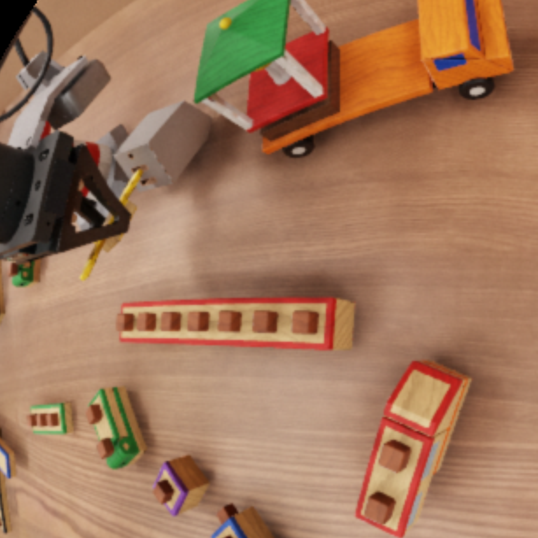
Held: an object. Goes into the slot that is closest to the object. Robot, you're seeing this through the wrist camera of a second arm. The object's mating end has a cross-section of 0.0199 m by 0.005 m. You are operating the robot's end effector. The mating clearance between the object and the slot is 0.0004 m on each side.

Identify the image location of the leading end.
(139, 172)
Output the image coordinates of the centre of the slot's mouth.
(139, 169)
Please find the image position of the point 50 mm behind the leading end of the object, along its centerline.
(109, 224)
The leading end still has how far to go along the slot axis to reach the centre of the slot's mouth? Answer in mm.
2.8 mm
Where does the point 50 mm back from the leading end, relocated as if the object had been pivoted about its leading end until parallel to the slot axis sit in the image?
(106, 221)
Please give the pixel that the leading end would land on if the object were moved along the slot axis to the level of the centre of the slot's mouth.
(141, 170)
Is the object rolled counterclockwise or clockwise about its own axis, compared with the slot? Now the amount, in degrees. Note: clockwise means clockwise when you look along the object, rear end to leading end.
Hard to tell from this view: somewhere between 10 degrees clockwise and 22 degrees counterclockwise. A closer look or another angle would help.
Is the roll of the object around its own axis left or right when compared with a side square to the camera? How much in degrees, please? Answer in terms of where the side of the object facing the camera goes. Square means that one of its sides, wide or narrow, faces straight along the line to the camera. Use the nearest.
Can't tell exactly from this view: probably between 18 degrees left and 14 degrees right. I'd look again from closer, or from another side.
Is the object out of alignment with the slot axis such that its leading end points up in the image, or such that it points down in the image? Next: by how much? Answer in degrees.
Up, 4 degrees
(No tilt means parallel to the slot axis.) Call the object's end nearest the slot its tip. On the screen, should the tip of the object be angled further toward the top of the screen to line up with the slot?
No
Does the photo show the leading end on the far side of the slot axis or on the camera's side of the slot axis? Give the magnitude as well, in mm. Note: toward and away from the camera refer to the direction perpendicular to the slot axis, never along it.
Can't tell exactly from this view: probably between 7.0 mm to the camera's side and 5.0 mm to the far side. A closer look or another angle would help.
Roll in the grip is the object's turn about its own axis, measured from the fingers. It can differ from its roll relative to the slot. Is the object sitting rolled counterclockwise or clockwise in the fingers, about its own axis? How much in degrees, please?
Hard to tell from this view: probably between 3 degrees clockwise and 28 degrees counterclockwise. I'd look again from closer, or from another side.
